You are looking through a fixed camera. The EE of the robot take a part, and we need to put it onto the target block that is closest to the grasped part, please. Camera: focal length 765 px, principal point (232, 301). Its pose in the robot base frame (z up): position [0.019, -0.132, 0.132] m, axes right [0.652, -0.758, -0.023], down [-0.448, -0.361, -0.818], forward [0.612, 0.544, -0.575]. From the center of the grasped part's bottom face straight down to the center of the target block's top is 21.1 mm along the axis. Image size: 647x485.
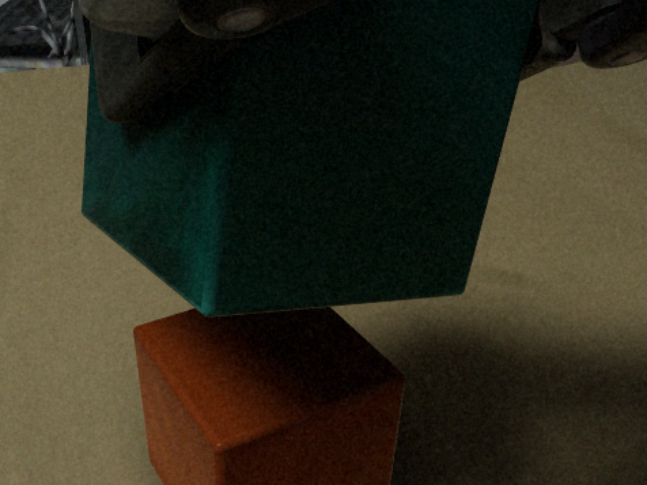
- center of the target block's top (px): (263, 348)
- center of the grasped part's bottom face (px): (263, 254)
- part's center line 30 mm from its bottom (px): (291, 80)
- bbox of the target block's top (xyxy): [129, 272, 410, 450]
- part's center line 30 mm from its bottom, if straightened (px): (263, 88)
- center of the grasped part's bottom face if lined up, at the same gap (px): (263, 255)
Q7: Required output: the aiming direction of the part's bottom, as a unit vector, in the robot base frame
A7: [-0.29, -0.03, -0.96]
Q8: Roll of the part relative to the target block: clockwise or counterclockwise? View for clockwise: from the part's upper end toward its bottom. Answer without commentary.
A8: counterclockwise
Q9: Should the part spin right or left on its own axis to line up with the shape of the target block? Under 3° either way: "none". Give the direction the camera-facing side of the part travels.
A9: none
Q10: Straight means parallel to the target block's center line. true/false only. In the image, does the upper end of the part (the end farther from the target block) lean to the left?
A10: false
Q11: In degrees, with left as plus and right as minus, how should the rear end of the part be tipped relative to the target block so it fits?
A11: +9°
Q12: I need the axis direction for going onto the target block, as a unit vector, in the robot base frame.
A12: [0.00, 0.00, -1.00]
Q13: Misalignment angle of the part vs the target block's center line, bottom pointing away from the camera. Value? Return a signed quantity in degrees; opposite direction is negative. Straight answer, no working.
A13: -14
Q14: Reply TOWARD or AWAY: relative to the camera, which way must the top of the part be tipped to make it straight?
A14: TOWARD
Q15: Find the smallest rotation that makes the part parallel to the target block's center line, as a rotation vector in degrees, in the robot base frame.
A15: [2, -17, 0]
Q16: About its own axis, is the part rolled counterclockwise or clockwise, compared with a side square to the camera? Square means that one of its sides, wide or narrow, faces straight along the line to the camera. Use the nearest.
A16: counterclockwise
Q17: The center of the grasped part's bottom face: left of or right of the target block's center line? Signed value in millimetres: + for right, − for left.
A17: 0.1
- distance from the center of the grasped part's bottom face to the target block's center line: 0.1 mm
